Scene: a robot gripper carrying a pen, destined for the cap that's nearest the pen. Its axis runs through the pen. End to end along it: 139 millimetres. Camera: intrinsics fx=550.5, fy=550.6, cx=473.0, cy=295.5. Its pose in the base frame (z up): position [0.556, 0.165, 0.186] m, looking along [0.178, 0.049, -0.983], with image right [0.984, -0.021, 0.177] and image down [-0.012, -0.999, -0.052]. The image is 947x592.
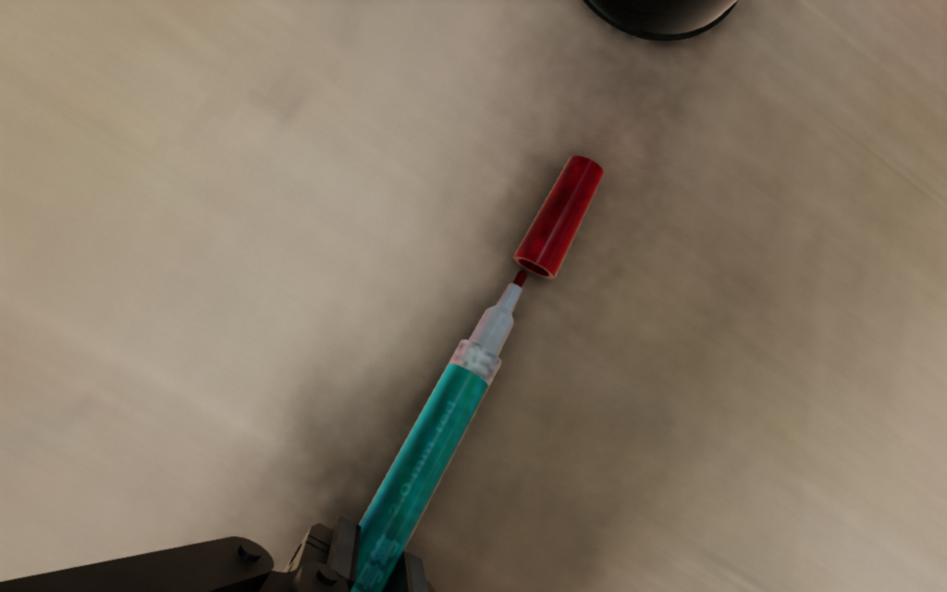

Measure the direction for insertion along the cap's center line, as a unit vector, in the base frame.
[0.49, 0.87, 0.01]
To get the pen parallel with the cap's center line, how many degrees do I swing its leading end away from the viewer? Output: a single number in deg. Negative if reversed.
-12
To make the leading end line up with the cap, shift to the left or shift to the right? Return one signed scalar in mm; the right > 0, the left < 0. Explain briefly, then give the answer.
Leading end at [524, 271], cap at [533, 267]
Gap along the axis ≈ 2.0 mm
Pushed straight in, it lands at [526, 266]
Its miss has a component of 6.6 px to the left
Scale that way ≈ 2.76 px/mm
Offset = 6.6 / 2.76 = 2.4 mm
Answer: 2.4
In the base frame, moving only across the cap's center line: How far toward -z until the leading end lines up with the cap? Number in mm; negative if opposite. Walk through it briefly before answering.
Move to the right ≈ 2.4 mm, along [0.85, -0.48, 0.20]
Move away from the viewer ≈ -3.5 mm, along [0.18, -0.09, -0.98]
z: 2.4 × 0.2 + -3.5 × -0.98 = 3.9 mm
Answer: -3.9
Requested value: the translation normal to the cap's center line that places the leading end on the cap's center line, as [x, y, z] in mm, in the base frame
[1.4, -0.8, 3.9]
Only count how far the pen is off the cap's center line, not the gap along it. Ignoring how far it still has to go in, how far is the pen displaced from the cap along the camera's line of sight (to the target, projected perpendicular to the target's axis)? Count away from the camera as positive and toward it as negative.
+3.5 mm
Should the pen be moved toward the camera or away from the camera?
toward the camera
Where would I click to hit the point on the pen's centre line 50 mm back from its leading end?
[459, 391]
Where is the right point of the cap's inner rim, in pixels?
[549, 275]
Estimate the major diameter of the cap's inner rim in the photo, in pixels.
35 px
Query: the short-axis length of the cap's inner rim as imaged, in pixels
8 px
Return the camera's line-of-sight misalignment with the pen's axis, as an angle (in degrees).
66 degrees
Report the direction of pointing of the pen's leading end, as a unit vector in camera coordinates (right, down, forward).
[0.46, -0.82, 0.33]
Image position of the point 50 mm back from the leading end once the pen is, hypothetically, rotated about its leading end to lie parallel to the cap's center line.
[460, 394]
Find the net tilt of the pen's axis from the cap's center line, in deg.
12 degrees
